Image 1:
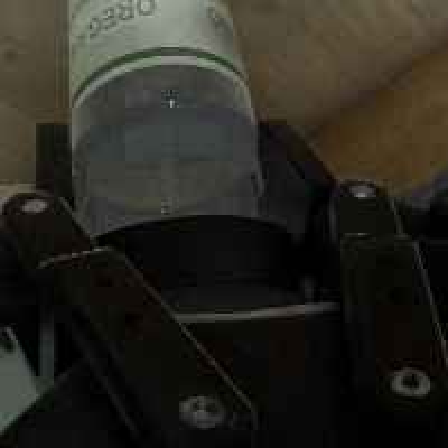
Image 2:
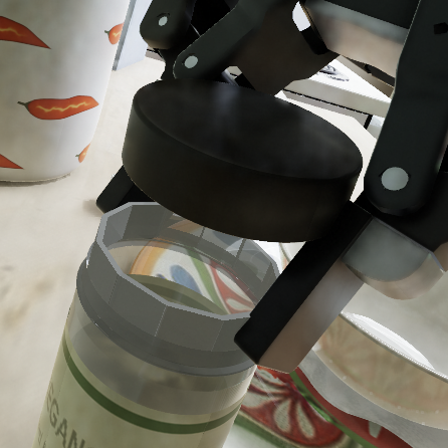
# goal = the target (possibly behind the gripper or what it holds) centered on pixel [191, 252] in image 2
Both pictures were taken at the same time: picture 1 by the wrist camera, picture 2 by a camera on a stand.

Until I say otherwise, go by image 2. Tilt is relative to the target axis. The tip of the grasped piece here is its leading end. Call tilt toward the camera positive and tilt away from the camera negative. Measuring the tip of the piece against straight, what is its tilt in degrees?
-4°

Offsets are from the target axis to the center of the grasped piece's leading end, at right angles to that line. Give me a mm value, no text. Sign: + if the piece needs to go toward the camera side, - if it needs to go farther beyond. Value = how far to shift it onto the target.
5.6

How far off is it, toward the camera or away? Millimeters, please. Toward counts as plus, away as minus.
-5.6 mm

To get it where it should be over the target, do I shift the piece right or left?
left

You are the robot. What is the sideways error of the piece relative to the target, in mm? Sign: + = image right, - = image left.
+2.3 mm

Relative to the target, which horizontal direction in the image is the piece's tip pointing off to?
Right
